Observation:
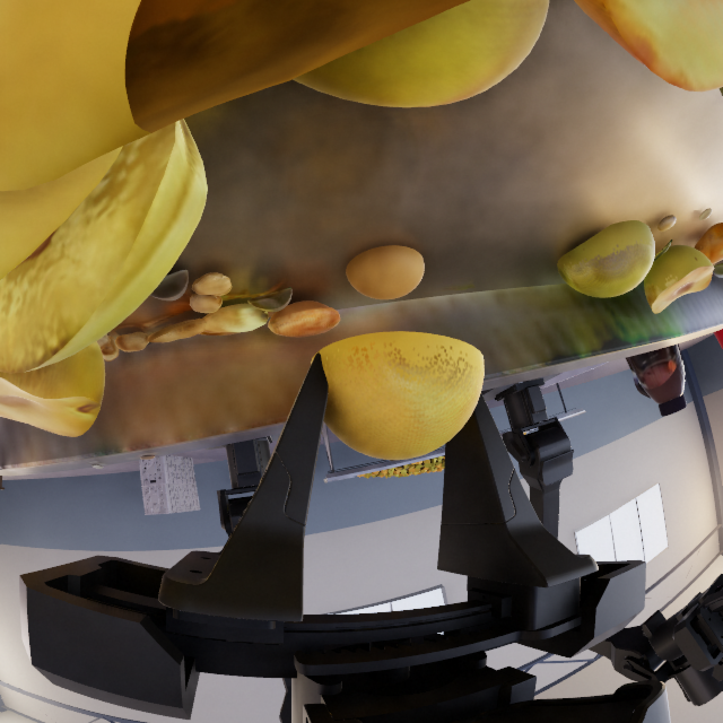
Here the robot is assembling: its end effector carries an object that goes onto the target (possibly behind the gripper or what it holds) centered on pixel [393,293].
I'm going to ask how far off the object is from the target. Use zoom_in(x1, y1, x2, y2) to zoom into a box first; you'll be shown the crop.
zoom_in(280, 220, 540, 480)
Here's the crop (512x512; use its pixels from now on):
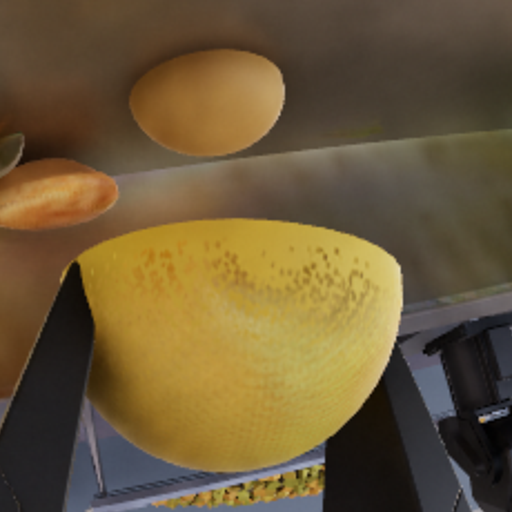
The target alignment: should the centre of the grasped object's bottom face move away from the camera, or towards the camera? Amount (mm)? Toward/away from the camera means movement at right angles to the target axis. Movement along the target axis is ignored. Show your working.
Leading end at [232, 295], target at [222, 143]
Gap along the axis ≈ 32.1 mm
Pushed straight on, it lands at [190, 135]
Its miss has a component of 15.9 px towards the camera
Scale that way ≈ 2.47 px/mm
Offset = 15.9 / 2.47 = 6.4 mm
Answer: away, 6.4 mm
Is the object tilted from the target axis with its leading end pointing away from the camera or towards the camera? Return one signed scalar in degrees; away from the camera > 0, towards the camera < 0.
+6
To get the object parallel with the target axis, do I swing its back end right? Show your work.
Leading end at [232, 295]
30 mm back along its center line: [226, 470]
If it were straight, that would be at [274, 466]
The difference has a component of 46.6 px left
At about 6.18 px/mm, that's 46.6 / 6.18 = 7.5 mm
Its back end leans asin(7.5 / 30) = 14° that way, so its leading end points right
Answer: yes
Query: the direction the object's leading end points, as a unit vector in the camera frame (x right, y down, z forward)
[0.06, -0.93, 0.36]
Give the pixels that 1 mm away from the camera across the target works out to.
2.4
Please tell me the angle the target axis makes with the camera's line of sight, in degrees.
62°
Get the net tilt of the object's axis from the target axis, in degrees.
16°
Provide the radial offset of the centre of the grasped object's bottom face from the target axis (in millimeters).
8.5 mm
